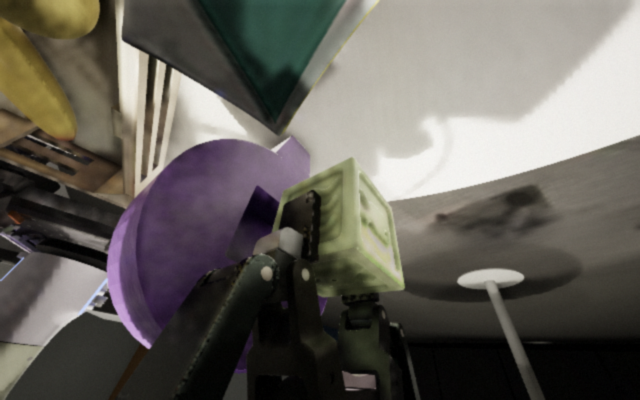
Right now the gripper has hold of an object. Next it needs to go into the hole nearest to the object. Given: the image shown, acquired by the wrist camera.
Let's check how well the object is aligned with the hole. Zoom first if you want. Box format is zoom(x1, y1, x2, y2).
zoom(180, 130, 440, 390)
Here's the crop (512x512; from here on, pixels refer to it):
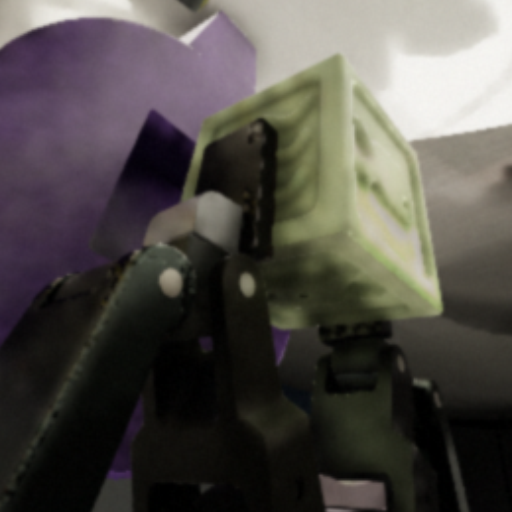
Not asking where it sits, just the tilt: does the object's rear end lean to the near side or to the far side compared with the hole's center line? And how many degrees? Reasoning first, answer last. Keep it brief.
Leading end at [240, 223]
50 mm back along its center line: [378, 184]
If it were straight, that would be at [379, 186]
The difference has a component of 0.3 px to the far side
At about 1.26 px/mm, that's 0.3 / 1.26 = 0.2 mm
Its rear end leans asin(0.2 / 50) = 0° that way
Final answer: 0°
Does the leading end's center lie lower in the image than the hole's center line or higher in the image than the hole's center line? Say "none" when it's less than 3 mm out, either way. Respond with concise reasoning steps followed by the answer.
Leading end at [240, 223], hole at [184, 208]
Gap along the axis ≈ 19.5 mm
Pushed straight in, it lands at [200, 234]
Its miss has a component of 28.9 px toward the bottom of the picture
Scale that way ≈ 2.81 px/mm
Offset = 28.9 / 2.81 = 10.3 mm
Final answer: lower
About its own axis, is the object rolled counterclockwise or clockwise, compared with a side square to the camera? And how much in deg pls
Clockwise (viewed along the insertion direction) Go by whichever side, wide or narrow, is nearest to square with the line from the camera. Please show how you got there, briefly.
Across its leading end, its midline runs from [227, 307] to [251, 158]
Square to the camera, that would run from [262, 305] to [221, 147]
So it's rolled about 35° clockwise
Final answer: 35° clockwise
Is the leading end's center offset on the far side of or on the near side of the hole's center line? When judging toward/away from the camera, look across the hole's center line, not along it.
far side
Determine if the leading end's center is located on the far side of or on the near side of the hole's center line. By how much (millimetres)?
4.2 mm to the far side
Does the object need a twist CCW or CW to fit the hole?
It needs a 2° twist CW.
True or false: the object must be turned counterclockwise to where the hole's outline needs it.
False
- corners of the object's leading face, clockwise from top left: [201, 118], [292, 192], [281, 331], [156, 275]
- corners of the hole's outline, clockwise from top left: [151, 107], [246, 184], [219, 313], [86, 248]
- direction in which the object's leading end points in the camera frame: [-0.80, 0.32, 0.51]
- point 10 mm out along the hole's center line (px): [204, 202]
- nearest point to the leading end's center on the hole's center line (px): [224, 195]
